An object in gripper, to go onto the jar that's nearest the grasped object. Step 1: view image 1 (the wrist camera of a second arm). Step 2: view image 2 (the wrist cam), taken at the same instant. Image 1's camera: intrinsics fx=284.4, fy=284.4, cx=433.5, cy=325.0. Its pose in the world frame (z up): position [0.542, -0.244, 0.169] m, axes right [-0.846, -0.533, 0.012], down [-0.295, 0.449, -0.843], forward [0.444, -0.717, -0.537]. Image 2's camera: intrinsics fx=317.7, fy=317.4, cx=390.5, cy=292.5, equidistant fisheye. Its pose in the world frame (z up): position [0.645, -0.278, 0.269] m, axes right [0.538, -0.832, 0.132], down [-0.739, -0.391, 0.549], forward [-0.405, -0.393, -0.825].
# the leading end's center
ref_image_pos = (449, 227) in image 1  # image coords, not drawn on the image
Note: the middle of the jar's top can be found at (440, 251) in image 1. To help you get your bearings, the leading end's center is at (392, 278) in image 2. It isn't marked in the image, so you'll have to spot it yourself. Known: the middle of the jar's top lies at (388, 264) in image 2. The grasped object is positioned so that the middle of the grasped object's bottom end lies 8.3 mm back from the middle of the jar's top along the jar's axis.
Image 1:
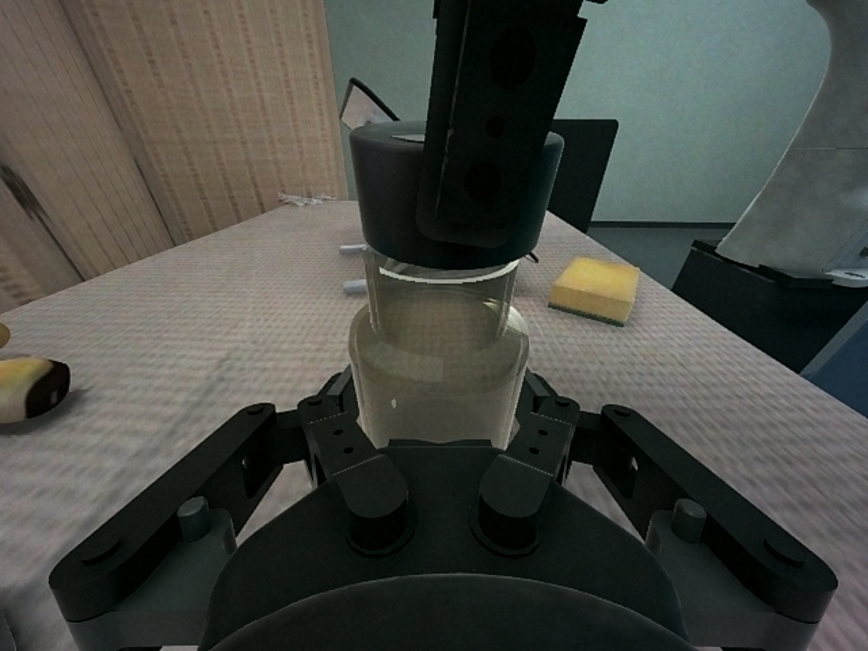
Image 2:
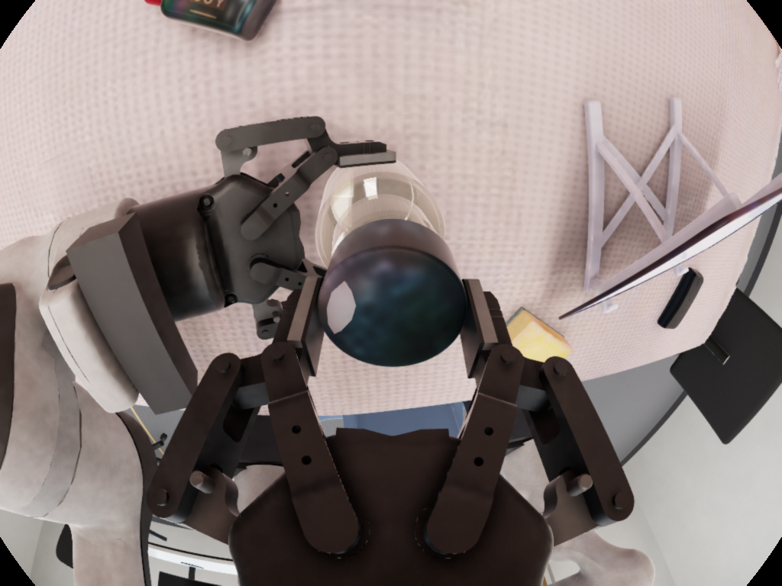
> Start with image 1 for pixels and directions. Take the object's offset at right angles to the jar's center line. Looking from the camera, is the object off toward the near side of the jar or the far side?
Far side

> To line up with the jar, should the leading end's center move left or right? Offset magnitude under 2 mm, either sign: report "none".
left

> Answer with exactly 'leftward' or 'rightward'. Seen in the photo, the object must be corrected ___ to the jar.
leftward

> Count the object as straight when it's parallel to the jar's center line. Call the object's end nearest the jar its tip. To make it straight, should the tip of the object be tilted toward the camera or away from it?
The tip should be tilted 8.1° toward the camera.

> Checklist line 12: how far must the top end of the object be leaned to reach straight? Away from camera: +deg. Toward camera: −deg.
8.1°

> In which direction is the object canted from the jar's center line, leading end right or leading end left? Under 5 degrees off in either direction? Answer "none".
none
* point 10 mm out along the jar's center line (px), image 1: (441, 223)
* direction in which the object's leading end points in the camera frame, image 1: [-0.02, 0.76, 0.65]
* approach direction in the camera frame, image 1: [-0.01, 0.84, 0.54]
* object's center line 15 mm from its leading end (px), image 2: (392, 297)
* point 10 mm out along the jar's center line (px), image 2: (391, 275)
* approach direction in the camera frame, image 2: [-0.13, -0.55, 0.83]
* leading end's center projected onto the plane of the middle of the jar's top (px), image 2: (390, 270)
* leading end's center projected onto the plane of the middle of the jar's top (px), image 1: (448, 251)
